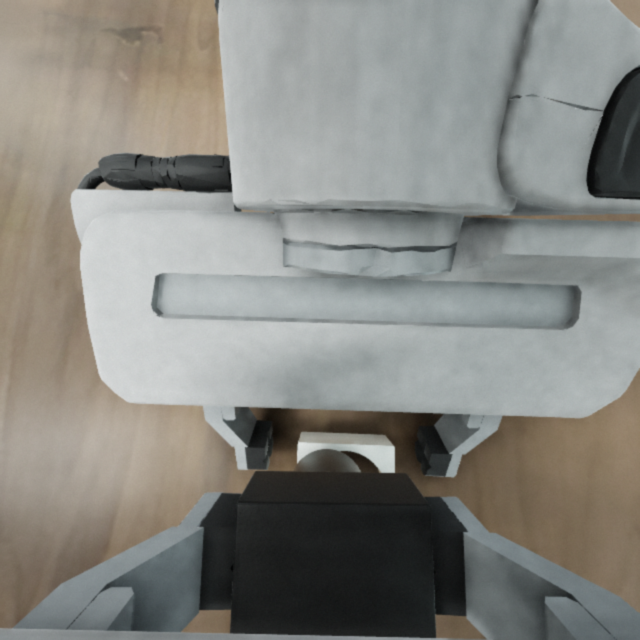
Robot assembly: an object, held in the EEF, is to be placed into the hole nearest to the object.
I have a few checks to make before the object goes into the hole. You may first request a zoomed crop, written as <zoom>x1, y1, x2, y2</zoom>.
<zoom>200, 370, 470, 640</zoom>
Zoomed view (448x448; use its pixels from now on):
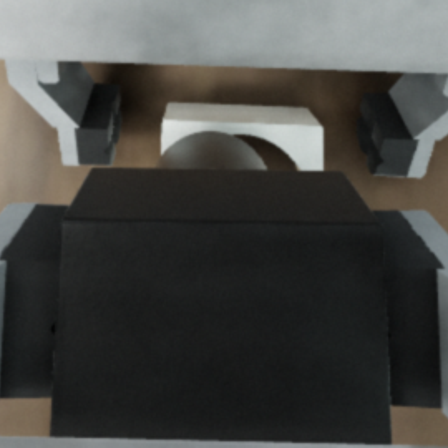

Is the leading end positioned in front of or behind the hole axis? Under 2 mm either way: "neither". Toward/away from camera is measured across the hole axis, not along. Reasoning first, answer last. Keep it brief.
Leading end at (210, 196), hole at (241, 210)
Gap along the axis ≈ 1.4 mm
Pushed straight in, it lands at (209, 194)
Its miss has a component of 19.7 px toward the viewer
Scale that way ≈ 3.81 px/mm
Offset = 19.7 / 3.81 = 5.2 mm
Answer: In front

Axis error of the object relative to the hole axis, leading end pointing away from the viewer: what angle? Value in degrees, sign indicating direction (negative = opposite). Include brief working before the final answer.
If it were straight, the object would be seen about 24° from end-on
It's seen about 25° from end-on
Its back end leans 25 - 24 = 1° away from the viewer, so its leading end points toward the viewer
Answer: -1
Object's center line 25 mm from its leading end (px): (212, 253)
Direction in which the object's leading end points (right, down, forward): [0.01, 0.14, 0.99]
